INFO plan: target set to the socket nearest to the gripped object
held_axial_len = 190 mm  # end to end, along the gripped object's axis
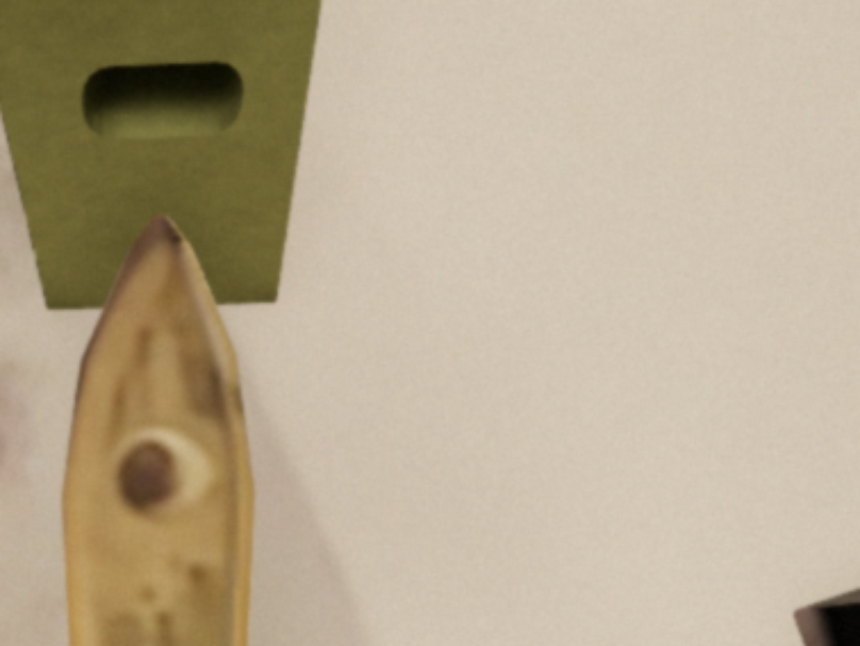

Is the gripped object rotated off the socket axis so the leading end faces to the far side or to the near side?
far side
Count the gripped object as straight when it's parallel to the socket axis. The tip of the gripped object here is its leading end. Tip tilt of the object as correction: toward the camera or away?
As correction, the tip should be tilted 3° toward the camera.
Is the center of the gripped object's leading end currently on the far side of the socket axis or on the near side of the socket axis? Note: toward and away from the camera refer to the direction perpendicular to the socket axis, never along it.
far side
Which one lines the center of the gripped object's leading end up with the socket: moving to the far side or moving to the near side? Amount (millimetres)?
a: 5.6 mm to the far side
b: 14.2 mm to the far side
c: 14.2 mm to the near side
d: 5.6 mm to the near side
d
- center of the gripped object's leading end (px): (159, 226)
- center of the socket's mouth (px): (162, 102)
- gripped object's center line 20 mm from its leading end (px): (160, 383)
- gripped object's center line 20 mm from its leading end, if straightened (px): (160, 388)
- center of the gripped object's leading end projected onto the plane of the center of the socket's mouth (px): (159, 138)
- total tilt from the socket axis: 3 deg
